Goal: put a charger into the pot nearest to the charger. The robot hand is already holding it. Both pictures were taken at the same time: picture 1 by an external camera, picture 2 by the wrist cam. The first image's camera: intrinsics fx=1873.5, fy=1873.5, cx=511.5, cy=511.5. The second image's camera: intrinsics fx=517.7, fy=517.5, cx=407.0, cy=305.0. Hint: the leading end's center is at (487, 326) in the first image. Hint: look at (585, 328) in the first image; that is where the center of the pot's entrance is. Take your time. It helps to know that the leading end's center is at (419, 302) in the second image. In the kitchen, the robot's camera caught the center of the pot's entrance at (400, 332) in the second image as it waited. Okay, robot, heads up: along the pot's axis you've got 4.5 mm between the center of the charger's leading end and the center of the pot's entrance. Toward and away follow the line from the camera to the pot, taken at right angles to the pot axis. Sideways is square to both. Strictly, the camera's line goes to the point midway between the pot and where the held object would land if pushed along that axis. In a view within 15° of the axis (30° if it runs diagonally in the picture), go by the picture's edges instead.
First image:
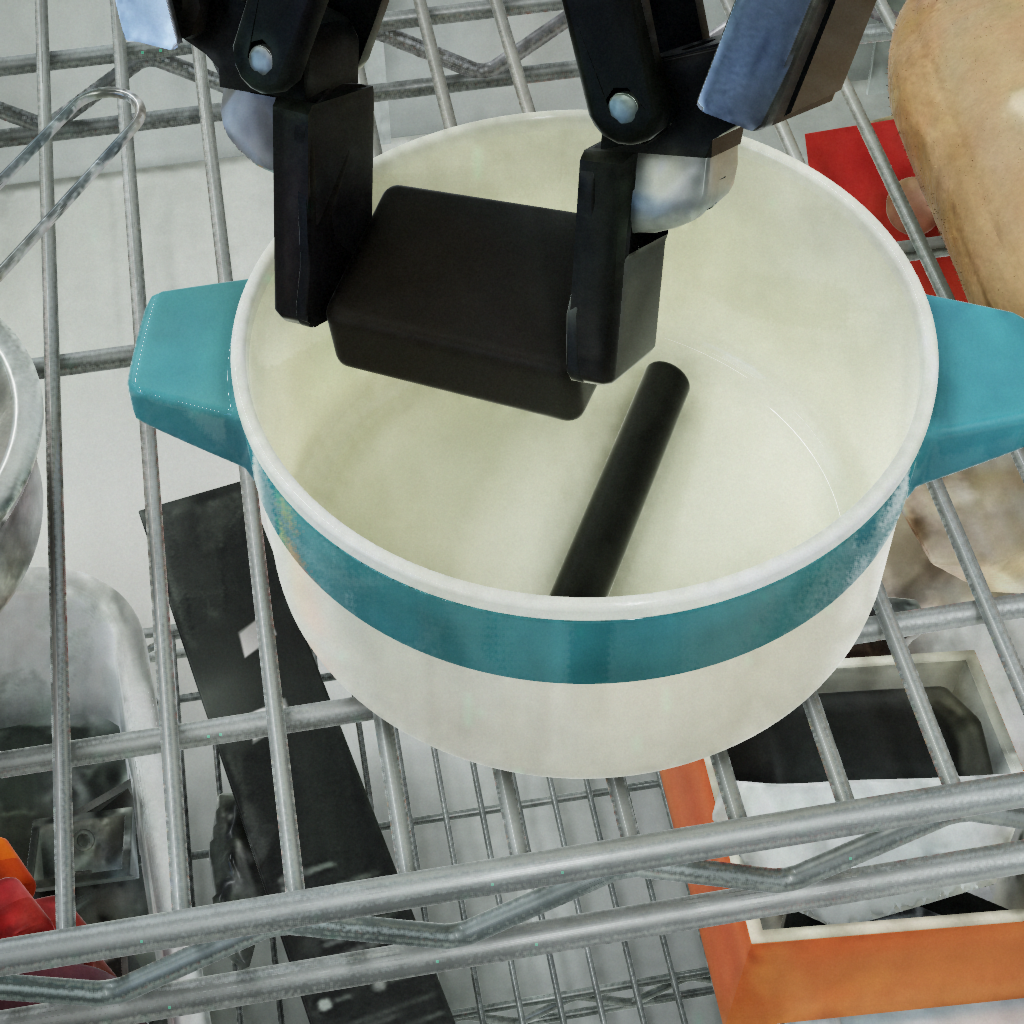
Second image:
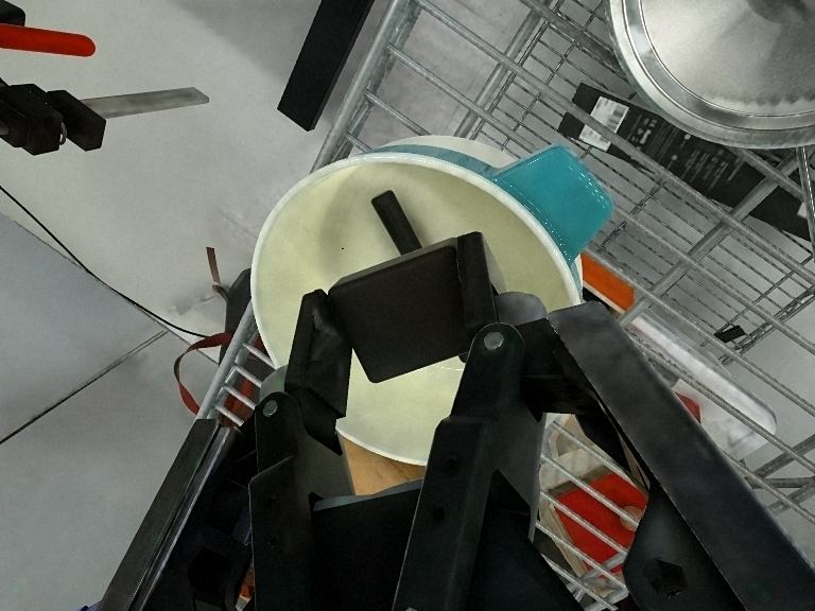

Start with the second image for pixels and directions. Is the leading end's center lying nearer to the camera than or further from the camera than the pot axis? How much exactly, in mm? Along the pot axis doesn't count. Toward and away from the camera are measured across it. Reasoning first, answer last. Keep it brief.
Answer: The second image: leading end at (419, 302), pot at (400, 332)
The first image: leading end at (487, 326), pot at (585, 328)
Let g be the gap along the axis, d the offset away from the second image's camera, and s the offset to the right in the second image
s ≈ -0.5 mm
In the second image it looks -11.6 mm out along the axis: 0.58 g + 0.81 d = -11.6
In the first image it looks -16.9 mm across the axis (right is positive): 0.97 d - 0.23 s = -16.9
Solving: g = 4.5 mm, d = -17.5 mm
Answer: nearer, 17.5 mm

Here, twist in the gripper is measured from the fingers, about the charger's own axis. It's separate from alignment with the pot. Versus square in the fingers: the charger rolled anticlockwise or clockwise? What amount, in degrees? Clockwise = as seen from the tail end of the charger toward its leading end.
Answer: anticlockwise, 1 deg

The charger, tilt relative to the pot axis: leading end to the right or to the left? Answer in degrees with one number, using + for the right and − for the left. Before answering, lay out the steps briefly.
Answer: Leading end at (419, 302)
10 mm back along its center line: (411, 313)
If it were straight, that would be at (409, 316)
The difference has a component of 0.0 px to the left
At about 3.15 px/mm, that's 0.0 / 3.15 = 0.0 mm
Its tail end leans asin(0.0 / 10) = 0° that way
Answer: 0
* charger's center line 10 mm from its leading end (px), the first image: (481, 284)
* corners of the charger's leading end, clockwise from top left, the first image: (405, 234), (650, 283), (579, 428), (323, 369)
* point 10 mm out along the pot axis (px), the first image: (586, 286)
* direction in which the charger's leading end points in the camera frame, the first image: [0.10, 0.63, 0.77]
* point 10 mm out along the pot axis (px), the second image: (391, 345)
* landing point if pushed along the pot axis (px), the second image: (423, 296)
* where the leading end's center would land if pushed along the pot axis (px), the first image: (488, 344)
